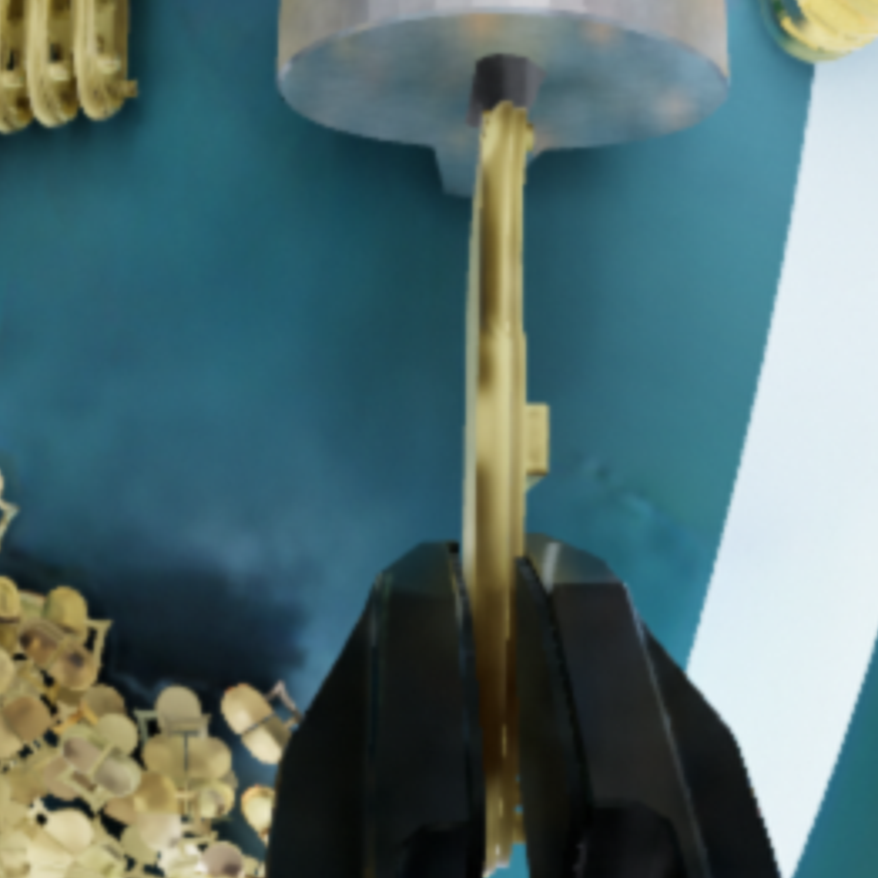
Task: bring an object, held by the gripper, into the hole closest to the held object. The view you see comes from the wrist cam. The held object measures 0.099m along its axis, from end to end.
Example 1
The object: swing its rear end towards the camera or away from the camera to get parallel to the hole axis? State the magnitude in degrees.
Away, 13°
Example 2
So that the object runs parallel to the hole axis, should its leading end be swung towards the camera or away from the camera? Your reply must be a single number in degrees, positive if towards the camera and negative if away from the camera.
13
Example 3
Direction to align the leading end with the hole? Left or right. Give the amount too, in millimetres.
Right, 0.1 mm
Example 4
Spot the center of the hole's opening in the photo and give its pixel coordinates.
[502, 96]
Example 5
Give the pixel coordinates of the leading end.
[501, 122]
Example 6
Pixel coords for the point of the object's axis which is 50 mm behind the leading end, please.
[500, 481]
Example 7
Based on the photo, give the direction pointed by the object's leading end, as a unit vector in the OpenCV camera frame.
[0.02, -1.00, 0.00]
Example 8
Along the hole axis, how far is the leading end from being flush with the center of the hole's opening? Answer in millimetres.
3.9 mm
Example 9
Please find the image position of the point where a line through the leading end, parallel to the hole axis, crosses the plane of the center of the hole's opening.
[501, 96]
